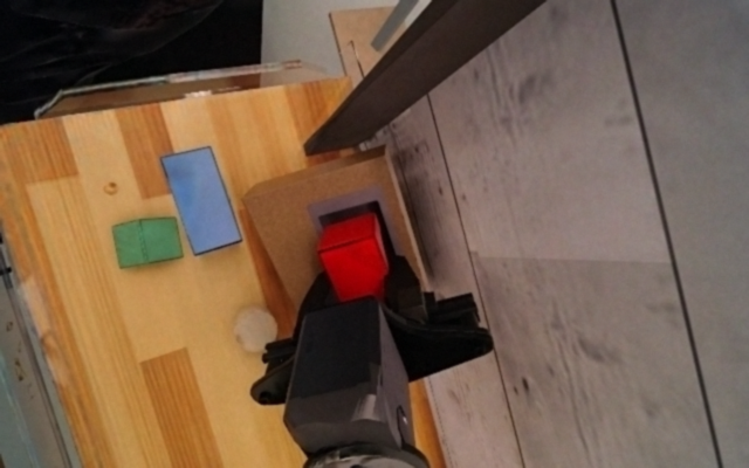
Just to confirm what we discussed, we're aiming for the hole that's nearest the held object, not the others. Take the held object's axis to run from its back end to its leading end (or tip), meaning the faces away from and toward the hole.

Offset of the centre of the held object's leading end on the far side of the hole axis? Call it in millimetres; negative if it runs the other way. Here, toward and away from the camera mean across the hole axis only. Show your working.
Leading end at [366, 266], hole at [366, 259]
Gap along the axis ≈ 2.6 mm
Pushed straight in, it lands at [367, 264]
Its miss has a component of 4.6 px away from the camera
Scale that way ≈ 1.5 px/mm
Offset = 4.6 / 1.5 = 3.1 mm
Answer: 3.1

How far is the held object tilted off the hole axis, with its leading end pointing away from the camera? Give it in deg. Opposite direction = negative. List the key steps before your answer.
Leading end at [366, 266]
20 mm back along its center line: [365, 284]
If it were straight, that would be at [363, 286]
The difference has a component of 1.5 px toward the camera
At about 1.6 px/mm, that's 1.5 / 1.6 = 0.9 mm
Its back end leans asin(0.9 / 20) = 3° that way, so its leading end points away from the camera
Answer: 3

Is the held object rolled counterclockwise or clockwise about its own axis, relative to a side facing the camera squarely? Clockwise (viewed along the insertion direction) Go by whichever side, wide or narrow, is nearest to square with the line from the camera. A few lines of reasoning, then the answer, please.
Across its leading end, its midline runs from [342, 273] to [391, 259]
Square to the camera, that would run from [341, 265] to [392, 267]
So it's rolled about 21° counterclockwise
Answer: Counterclockwise

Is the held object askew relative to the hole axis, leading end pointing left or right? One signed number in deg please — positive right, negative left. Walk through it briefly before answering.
Leading end at [366, 266]
20 mm back along its center line: [365, 284]
If it were straight, that would be at [363, 286]
The difference has a component of 1.8 px right
At about 1.91 px/mm, that's 1.8 / 1.91 = 0.9 mm
Its back end leans asin(0.9 / 20) = 3° that way, so its leading end points left
Answer: -3

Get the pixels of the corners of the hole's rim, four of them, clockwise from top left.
[317, 216], [377, 199], [410, 298], [356, 310]

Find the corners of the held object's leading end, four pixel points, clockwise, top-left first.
[323, 227], [374, 211], [406, 302], [359, 315]

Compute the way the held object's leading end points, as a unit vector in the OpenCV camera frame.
[0.00, -0.40, 0.92]
